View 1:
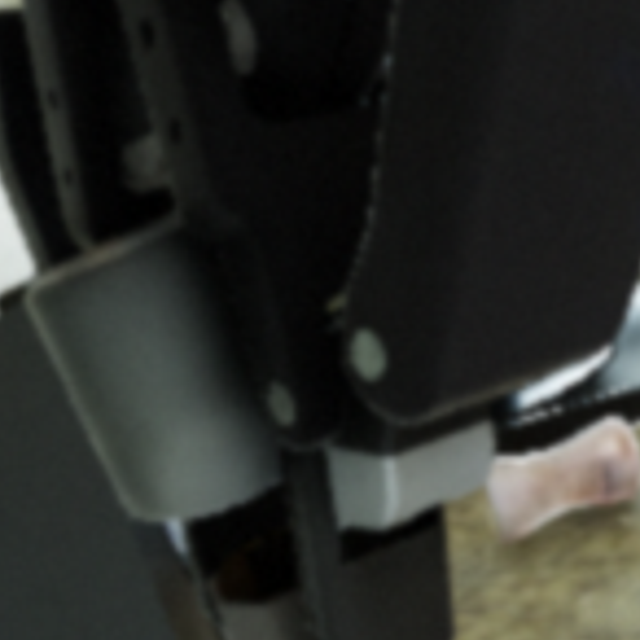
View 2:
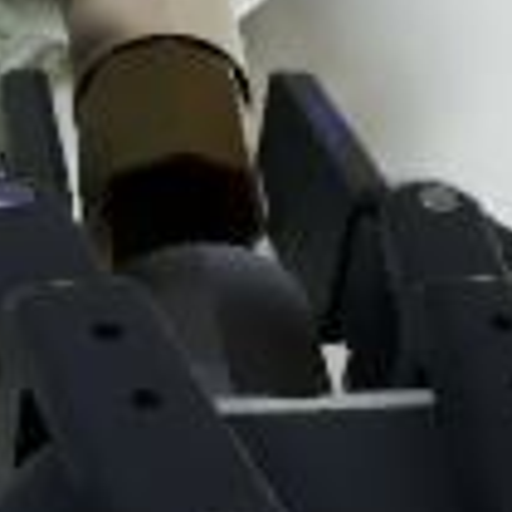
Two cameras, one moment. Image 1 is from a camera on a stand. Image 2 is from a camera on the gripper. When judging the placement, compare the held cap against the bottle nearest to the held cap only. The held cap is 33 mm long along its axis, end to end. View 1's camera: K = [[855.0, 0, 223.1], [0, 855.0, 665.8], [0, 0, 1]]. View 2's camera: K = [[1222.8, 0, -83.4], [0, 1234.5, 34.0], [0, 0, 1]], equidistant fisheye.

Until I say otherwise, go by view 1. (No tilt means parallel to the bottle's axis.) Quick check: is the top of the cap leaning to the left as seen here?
No.
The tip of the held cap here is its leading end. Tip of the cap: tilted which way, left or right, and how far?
2.7° to the left
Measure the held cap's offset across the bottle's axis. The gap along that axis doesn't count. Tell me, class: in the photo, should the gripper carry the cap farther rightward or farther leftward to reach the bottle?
It should carry it farther rightward.
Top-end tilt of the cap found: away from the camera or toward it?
The top end is tilted 2.6° toward the camera.
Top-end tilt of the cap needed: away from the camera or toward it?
The top end needs tilting 2.6° away from the camera.
